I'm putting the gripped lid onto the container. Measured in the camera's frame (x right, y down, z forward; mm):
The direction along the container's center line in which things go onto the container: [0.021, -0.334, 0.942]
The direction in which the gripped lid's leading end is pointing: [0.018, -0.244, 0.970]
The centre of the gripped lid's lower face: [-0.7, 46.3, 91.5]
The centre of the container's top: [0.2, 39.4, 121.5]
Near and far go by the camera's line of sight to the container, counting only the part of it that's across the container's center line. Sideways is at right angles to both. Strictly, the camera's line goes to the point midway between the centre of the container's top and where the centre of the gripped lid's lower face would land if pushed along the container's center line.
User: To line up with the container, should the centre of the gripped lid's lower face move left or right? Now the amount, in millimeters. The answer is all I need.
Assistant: 0 mm
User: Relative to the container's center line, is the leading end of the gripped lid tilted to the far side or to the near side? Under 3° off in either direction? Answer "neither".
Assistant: far side
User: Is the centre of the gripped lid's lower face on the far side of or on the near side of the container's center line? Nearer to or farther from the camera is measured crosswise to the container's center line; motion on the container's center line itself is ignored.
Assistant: near side
